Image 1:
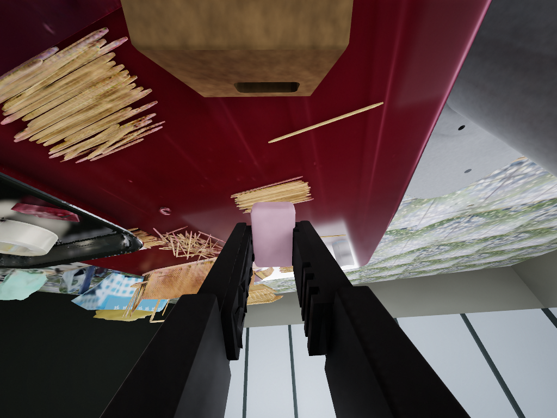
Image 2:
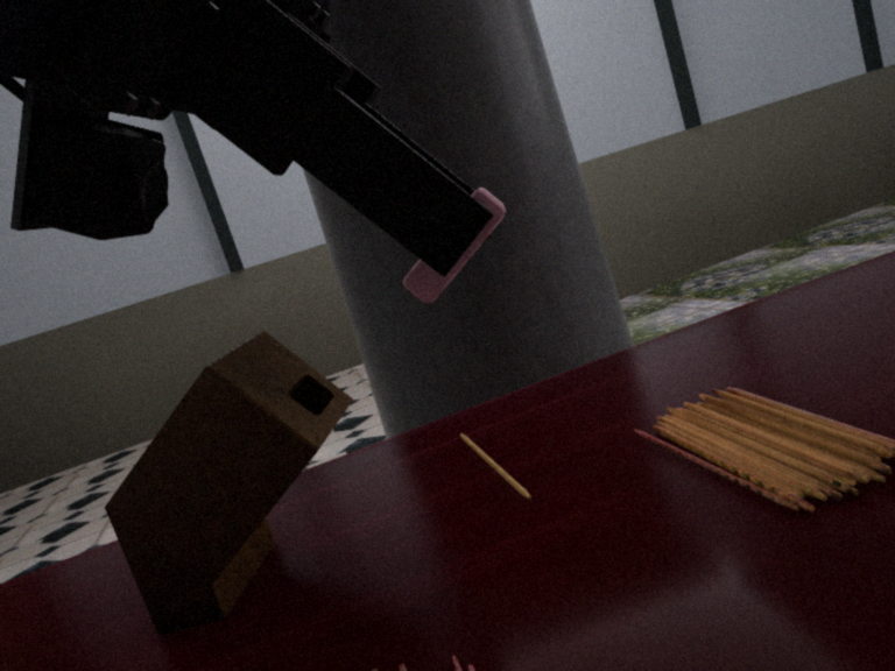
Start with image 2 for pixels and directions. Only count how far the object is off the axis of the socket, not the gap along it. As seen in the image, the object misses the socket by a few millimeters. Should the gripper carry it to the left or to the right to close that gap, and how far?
To the left, 4.4 mm
